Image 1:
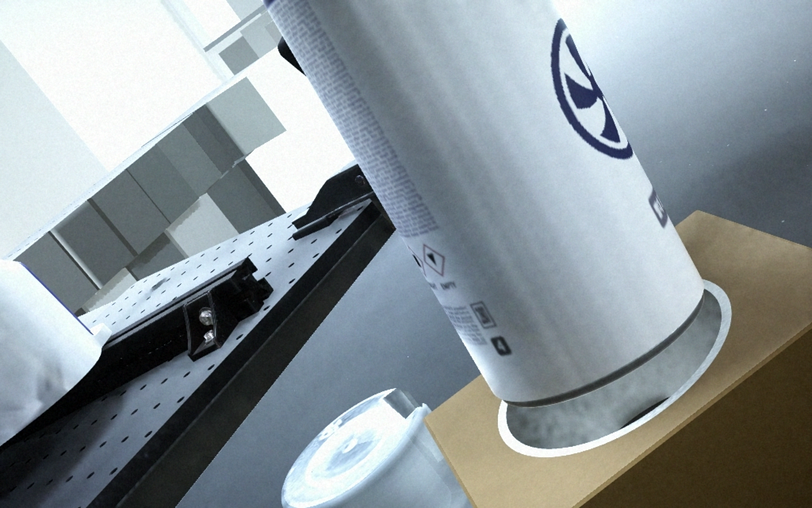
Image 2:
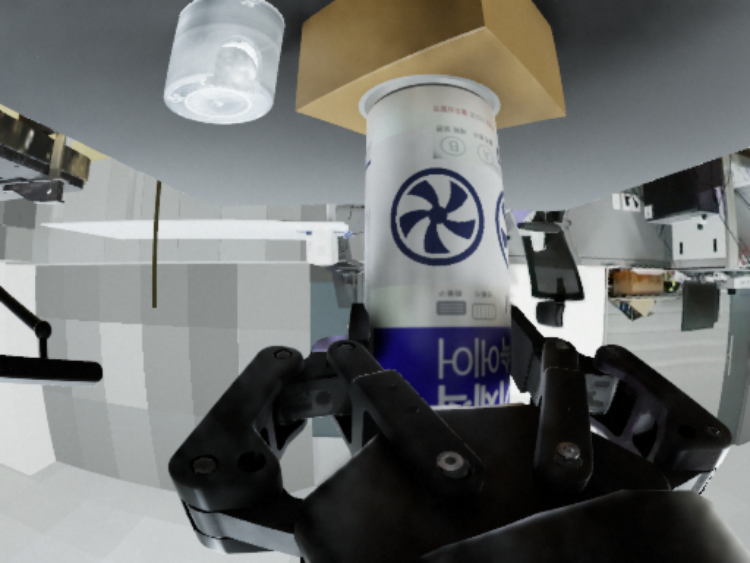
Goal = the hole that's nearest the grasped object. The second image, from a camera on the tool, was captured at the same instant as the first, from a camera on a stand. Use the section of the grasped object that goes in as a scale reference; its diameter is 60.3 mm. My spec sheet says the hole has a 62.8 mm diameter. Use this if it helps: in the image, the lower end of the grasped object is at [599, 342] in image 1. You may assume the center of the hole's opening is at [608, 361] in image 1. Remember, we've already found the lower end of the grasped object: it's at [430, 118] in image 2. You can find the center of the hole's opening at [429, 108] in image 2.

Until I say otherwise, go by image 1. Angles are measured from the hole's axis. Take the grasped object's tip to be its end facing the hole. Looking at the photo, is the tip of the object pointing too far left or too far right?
It's pointing too far left.
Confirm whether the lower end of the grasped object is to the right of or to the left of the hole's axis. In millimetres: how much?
0.8 mm right
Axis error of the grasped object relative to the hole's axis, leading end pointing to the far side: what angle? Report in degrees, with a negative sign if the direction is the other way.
-7
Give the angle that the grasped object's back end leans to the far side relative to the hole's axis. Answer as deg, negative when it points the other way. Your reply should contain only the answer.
7
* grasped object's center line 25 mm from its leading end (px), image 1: [552, 260]
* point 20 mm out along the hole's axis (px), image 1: [568, 302]
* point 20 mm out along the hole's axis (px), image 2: [430, 147]
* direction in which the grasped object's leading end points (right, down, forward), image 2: [0.01, -0.99, 0.15]
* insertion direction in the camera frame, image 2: [0.01, -1.00, 0.00]
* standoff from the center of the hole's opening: 5.6 mm
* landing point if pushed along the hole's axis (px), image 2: [430, 107]
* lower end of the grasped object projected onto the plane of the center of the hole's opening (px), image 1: [610, 358]
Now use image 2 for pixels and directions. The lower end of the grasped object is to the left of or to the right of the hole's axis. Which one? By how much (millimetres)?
0.3 mm right
